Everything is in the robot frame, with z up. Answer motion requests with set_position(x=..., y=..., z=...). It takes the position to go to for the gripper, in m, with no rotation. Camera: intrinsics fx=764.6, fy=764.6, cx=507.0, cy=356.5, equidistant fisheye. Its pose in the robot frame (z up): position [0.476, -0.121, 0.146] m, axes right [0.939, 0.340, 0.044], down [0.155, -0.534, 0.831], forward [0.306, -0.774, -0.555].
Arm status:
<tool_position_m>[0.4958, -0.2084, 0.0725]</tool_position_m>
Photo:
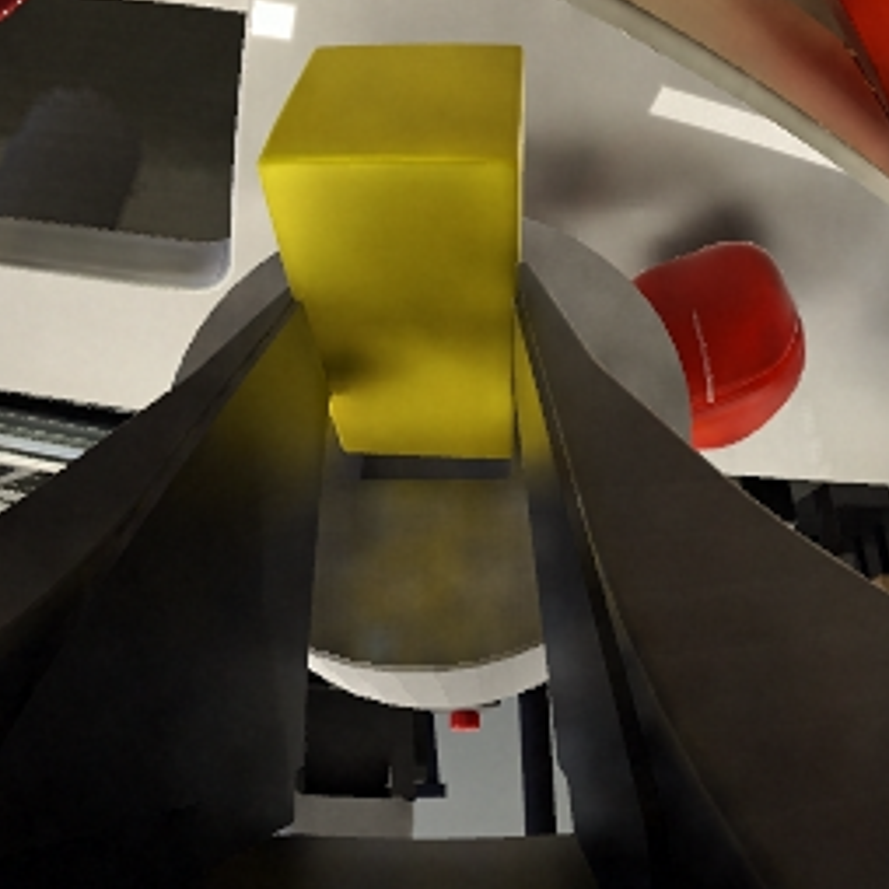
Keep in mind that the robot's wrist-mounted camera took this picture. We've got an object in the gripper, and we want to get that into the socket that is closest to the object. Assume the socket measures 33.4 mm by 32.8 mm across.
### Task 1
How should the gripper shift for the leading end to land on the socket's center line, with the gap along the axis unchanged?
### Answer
set_position(x=0.4928, y=-0.2095, z=0.0727)
